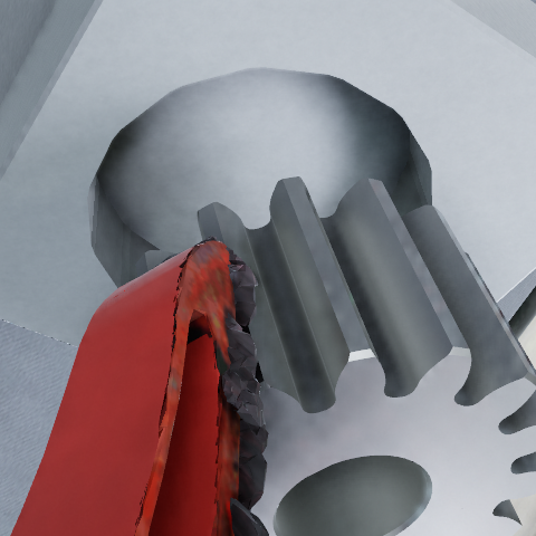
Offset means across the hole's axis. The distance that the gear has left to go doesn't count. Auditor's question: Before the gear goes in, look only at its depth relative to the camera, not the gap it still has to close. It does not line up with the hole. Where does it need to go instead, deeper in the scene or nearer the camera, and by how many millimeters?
Deeper in the scene, 0.8 mm

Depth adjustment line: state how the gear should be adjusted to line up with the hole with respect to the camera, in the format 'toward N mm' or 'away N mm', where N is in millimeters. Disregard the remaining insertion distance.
away 0.8 mm

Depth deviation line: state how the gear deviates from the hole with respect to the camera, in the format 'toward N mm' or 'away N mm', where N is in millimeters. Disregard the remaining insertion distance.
toward 0.8 mm

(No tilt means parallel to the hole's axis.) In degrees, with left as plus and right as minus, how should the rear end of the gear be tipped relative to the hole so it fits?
+7°

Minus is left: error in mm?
2.0 mm
